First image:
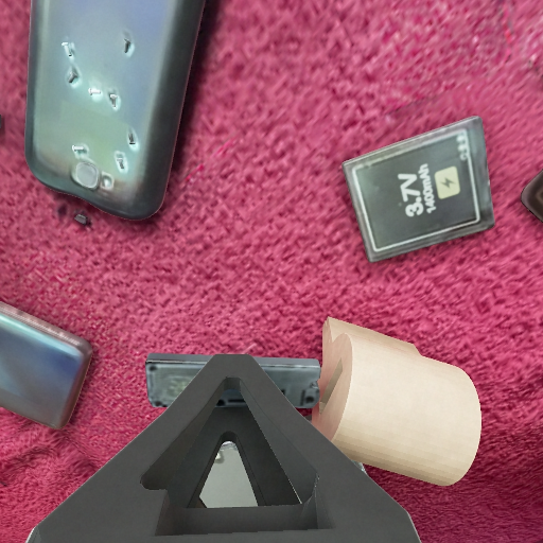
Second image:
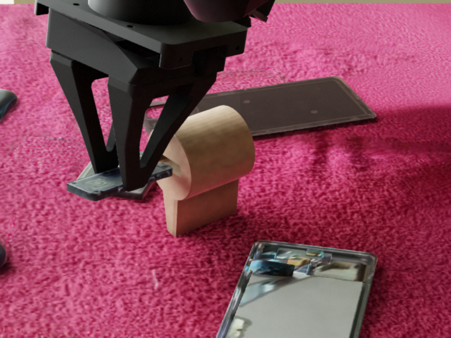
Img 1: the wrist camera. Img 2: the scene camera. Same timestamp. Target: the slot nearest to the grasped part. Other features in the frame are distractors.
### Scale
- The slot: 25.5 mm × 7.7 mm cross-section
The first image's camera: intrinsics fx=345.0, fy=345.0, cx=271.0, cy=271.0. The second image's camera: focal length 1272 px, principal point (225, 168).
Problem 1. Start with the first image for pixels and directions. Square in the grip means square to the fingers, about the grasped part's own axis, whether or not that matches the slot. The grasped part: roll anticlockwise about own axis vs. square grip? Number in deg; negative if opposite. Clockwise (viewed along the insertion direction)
3.9
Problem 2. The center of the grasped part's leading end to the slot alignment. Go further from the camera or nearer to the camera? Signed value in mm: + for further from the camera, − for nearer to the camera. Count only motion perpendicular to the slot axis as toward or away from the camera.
0
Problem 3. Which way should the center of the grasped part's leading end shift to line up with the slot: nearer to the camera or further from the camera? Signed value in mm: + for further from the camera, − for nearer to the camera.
0
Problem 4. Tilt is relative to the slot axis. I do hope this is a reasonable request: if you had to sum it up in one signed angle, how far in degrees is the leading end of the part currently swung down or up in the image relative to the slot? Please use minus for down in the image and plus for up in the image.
+14.9°
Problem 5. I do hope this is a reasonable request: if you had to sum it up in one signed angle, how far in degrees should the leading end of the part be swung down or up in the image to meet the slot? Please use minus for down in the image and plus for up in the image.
-14.9°
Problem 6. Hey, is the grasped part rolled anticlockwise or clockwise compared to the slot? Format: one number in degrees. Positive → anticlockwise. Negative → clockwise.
2.5
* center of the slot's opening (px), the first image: (330, 388)
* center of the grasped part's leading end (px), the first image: (320, 384)
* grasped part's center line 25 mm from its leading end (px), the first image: (257, 383)
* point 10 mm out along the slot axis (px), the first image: (306, 380)
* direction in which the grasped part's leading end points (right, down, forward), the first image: [0.99, 0.05, 0.10]
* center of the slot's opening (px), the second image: (168, 164)
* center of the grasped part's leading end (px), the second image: (162, 165)
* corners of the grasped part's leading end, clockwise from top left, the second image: (151, 157), (174, 166), (173, 174), (150, 165)
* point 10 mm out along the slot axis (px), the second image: (154, 169)
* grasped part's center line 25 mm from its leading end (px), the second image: (132, 175)
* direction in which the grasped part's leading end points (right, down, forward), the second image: [0.64, -0.22, 0.73]
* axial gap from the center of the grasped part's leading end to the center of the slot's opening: 4 mm
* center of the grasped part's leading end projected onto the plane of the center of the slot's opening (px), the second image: (168, 163)
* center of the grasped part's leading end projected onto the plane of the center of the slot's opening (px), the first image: (330, 387)
